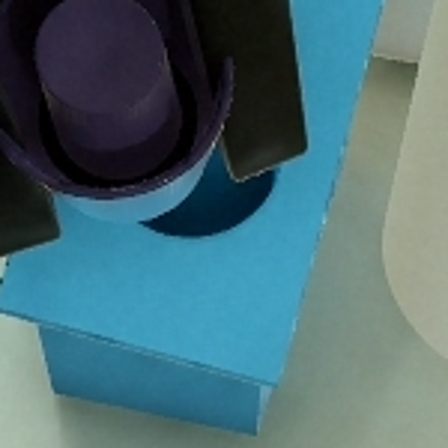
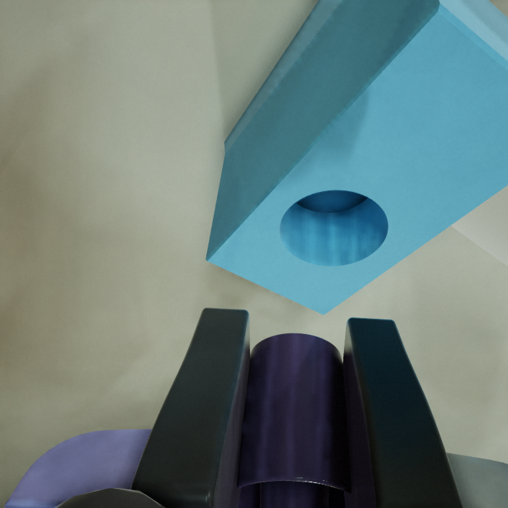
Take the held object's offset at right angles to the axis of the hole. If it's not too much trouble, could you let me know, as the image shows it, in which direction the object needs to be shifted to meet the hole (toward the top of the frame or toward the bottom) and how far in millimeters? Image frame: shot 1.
Toward the top of the frame, 5.0 mm
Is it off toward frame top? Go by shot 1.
No
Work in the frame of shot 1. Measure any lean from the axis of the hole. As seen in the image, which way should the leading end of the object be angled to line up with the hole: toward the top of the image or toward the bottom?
top
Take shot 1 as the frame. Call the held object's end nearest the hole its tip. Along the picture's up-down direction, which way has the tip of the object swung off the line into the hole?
Downward
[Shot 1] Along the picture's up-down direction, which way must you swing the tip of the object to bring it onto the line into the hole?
Upward
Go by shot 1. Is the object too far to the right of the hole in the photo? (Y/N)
N
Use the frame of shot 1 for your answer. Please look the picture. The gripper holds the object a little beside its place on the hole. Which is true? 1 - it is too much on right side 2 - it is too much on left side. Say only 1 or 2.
2
